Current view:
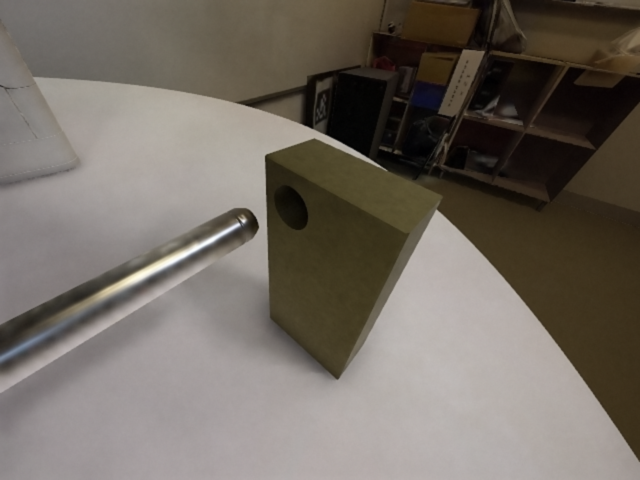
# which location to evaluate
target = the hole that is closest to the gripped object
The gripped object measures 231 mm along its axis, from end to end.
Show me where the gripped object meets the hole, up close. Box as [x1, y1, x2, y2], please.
[100, 110, 320, 330]
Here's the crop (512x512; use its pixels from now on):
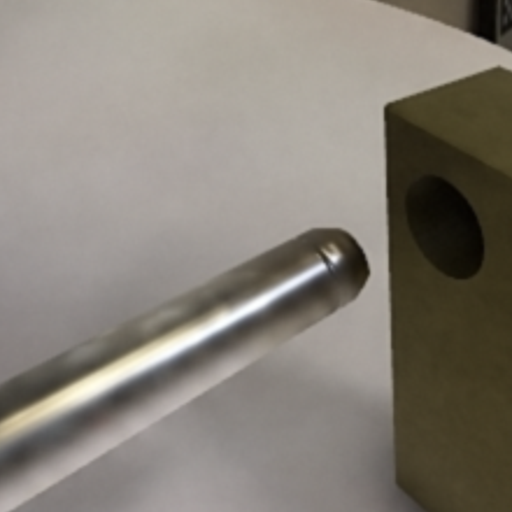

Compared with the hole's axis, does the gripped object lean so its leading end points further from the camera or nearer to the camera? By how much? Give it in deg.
Nearer, 1°

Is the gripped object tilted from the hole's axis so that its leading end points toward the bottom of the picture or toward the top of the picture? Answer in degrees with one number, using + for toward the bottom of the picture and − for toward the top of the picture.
+1

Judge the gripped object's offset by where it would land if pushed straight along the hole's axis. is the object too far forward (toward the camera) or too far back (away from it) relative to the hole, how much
too far back, 6 mm
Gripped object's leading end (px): (356, 253)
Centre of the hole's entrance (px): (443, 229)
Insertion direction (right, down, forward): [0.63, -0.47, 0.61]
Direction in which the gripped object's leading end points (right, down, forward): [0.65, -0.45, 0.61]
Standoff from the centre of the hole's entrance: 10 mm
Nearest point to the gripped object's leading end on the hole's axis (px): (386, 260)
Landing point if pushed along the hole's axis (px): (412, 223)
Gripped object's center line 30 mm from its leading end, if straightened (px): (128, 372)
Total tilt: 1°
